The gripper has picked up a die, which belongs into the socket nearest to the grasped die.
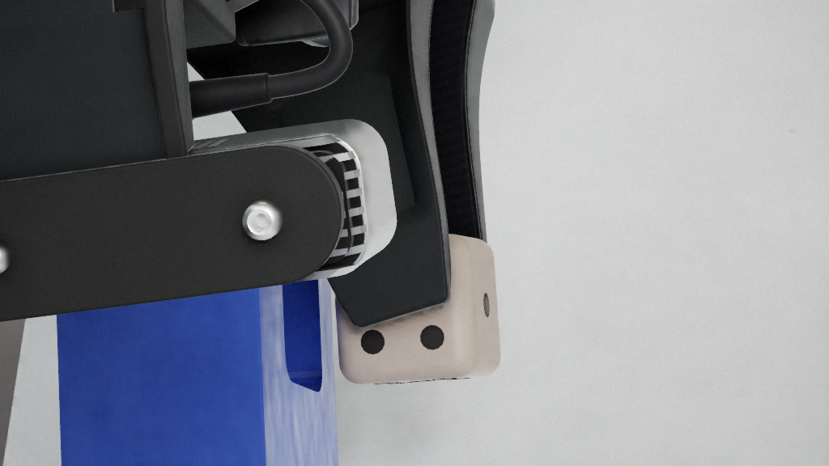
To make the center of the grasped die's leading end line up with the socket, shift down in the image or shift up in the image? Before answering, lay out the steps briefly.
Leading end at (349, 315), socket at (301, 305)
Gap along the axis ≈ 10.0 mm
Pushed straight in, it lands at (303, 319)
Its miss has a component of 13.9 px down in the image
Scale that way ≈ 4.67 px/mm
Offset = 13.9 / 4.67 = 3.0 mm
Answer: Up

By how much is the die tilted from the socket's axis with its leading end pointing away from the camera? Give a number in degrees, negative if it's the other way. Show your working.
Leading end at (349, 315)
30 mm back along its center line: (486, 305)
If it were straight, that would be at (487, 305)
The difference has a component of 1.3 px closer to the camera
At about 0.75 px/mm, that's 1.3 / 0.75 = 1.7 mm
Its back end leans asin(1.7 / 30) = 3° that way, so its leading end points farther from the camera
Answer: 3

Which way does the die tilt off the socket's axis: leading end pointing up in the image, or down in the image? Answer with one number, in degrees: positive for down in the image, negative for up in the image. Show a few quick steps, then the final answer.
Leading end at (349, 315)
30 mm back along its center line: (486, 305)
If it were straight, that would be at (487, 305)
The difference has a component of 0.8 px up in the image
At about 4.72 px/mm, that's 0.8 / 4.72 = 0.2 mm
Its back end leans asin(0.2 / 30) = 0° that way
Answer: 0

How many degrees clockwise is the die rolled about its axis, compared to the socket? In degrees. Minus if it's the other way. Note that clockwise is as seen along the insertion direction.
-5

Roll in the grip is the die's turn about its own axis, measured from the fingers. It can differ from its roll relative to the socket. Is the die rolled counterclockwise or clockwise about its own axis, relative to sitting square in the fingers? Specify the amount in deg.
2° counterclockwise

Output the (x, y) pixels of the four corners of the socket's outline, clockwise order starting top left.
(279, 212), (316, 235), (323, 394), (286, 379)

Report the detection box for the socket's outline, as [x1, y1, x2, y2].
[279, 212, 323, 394]

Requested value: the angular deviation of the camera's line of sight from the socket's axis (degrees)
77

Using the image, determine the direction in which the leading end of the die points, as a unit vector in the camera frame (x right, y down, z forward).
[-0.97, 0.08, 0.24]

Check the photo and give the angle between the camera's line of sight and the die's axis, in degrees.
75

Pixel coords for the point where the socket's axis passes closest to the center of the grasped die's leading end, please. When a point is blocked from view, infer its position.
(347, 301)

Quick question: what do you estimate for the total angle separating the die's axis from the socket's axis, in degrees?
3
